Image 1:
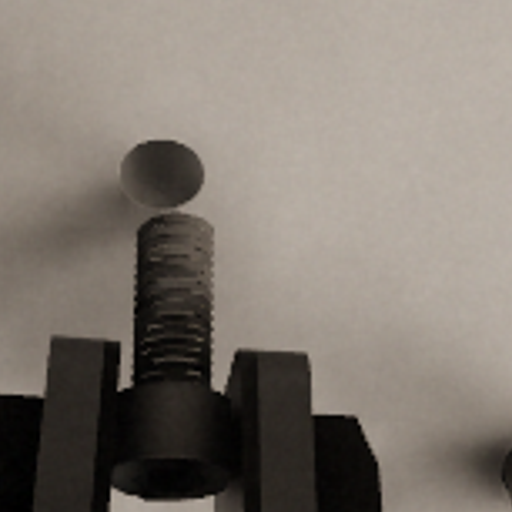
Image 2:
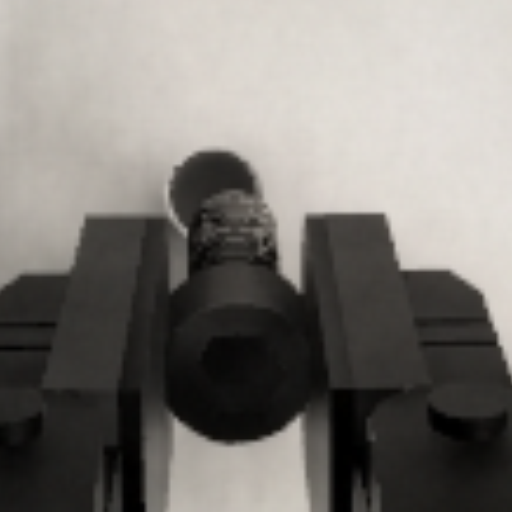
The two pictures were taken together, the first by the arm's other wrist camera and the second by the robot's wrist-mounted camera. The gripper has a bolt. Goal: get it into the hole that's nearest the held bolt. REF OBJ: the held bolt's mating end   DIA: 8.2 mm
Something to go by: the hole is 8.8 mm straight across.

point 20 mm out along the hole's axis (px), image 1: [163, 296]
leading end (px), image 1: [175, 231]
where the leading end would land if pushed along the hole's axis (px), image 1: [174, 199]
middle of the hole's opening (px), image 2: [213, 196]

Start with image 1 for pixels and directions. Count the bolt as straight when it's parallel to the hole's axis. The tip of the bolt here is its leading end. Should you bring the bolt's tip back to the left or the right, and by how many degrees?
The left, 3°

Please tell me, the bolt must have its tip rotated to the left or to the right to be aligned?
To the left.
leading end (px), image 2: [232, 230]
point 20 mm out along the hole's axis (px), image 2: [215, 202]
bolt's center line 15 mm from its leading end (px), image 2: [235, 302]

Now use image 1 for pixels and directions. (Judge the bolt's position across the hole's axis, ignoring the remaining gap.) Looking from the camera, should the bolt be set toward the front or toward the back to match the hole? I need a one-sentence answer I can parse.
It should be set toward the front.

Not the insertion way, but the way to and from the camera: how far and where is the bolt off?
3.2 mm too far from the camera
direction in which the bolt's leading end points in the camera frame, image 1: [0.00, -0.91, 0.41]
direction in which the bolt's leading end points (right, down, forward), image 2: [-0.04, -0.41, 0.91]
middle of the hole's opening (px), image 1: [161, 175]
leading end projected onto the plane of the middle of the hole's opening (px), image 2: [231, 228]

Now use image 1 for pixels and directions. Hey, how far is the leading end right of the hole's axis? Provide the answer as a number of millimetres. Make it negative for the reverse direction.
1.4

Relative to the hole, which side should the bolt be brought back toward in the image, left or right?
Left

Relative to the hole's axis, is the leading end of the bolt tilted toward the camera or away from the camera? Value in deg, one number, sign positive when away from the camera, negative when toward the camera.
-21
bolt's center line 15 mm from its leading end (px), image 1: [172, 358]

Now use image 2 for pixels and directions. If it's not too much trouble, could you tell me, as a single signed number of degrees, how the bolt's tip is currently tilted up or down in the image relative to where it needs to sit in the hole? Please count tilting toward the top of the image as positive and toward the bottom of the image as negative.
+22°
